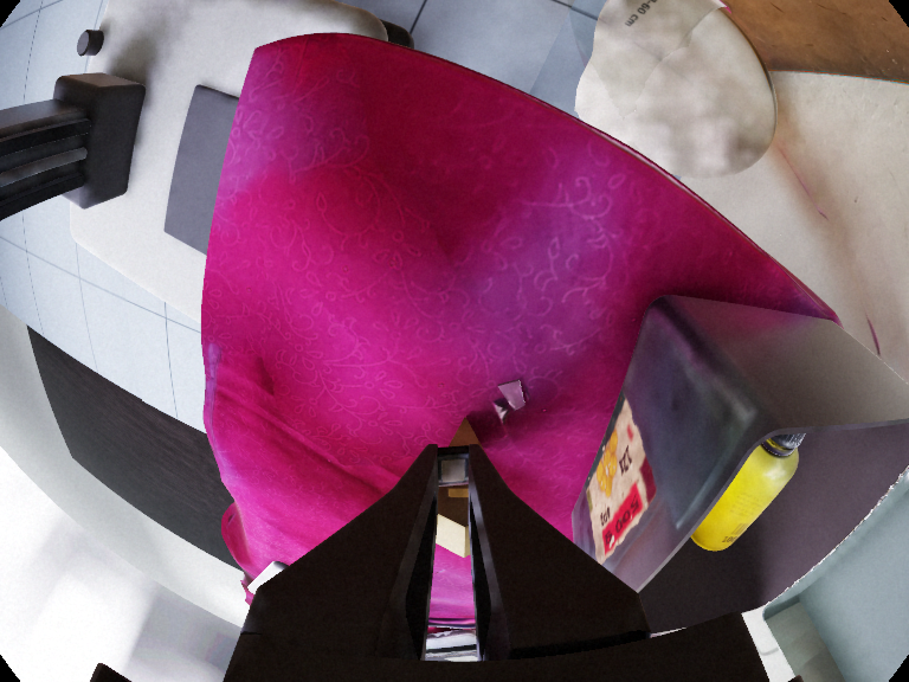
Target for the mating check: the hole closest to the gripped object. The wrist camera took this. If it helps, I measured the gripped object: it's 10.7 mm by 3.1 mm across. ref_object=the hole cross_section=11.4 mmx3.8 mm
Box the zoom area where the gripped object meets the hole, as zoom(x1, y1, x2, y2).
zoom(410, 410, 530, 530)
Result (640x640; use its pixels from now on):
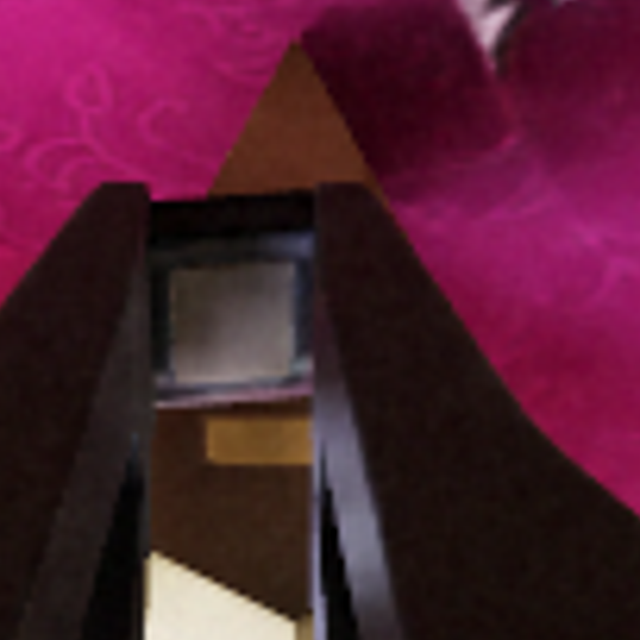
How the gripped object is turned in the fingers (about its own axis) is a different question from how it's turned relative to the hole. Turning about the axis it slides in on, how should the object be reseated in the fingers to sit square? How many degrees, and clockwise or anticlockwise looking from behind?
6.6 degrees clockwise
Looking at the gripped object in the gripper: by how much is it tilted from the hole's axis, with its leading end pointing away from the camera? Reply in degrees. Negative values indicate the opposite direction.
-0.8
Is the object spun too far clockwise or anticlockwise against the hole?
anticlockwise
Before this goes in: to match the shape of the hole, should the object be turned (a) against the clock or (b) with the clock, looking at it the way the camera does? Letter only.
b
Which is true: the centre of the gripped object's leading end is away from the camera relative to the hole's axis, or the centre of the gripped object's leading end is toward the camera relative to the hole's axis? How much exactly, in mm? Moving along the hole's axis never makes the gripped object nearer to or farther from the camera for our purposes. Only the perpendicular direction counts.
2.2 mm toward
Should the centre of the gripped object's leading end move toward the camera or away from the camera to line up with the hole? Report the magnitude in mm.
2.2 mm away
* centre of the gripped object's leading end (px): [231, 386]
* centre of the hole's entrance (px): [294, 441]
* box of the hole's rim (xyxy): [207, 418, 382, 464]
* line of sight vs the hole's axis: 36.0 degrees
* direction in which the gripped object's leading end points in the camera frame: [0.01, 0.86, 0.50]
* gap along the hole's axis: 8.9 mm
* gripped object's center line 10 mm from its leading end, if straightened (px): [228, 282]
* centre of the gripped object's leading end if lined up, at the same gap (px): [296, 359]
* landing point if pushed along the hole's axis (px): [232, 468]
